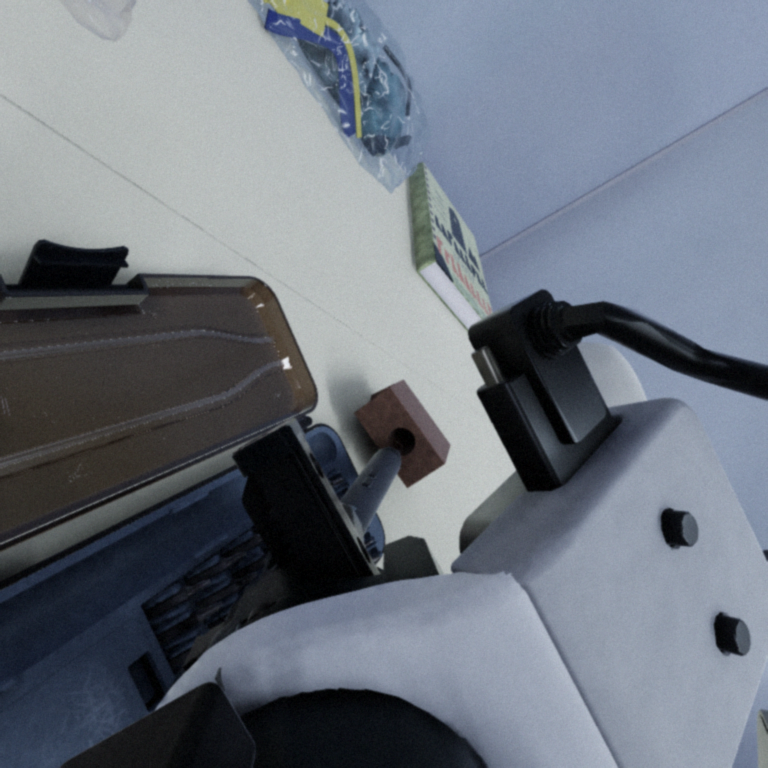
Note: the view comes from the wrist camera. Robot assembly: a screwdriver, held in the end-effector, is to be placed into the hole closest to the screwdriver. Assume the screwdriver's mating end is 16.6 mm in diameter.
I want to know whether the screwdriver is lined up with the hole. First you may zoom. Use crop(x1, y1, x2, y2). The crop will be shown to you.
crop(360, 400, 460, 500)
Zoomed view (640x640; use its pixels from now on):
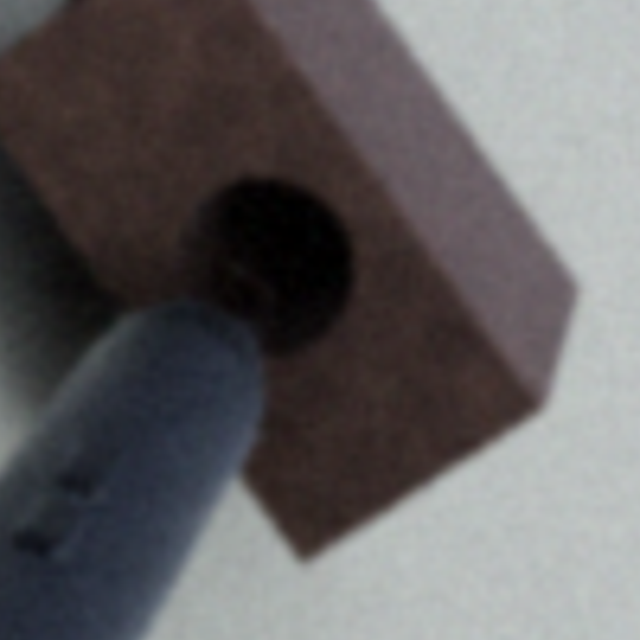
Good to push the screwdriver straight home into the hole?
No. Swing the screwdriver's back end 6.0° up in the image, pivoting on its leading end. Shift the screwdriver 3 mm right and 3 mm up in the image. Then slide it straight in.
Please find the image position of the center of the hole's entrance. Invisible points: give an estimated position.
(263, 267)
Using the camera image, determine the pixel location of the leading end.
(229, 305)
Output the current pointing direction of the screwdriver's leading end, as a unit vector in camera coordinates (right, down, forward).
[0.25, -0.21, 0.95]
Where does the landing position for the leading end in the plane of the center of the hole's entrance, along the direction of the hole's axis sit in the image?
(233, 300)
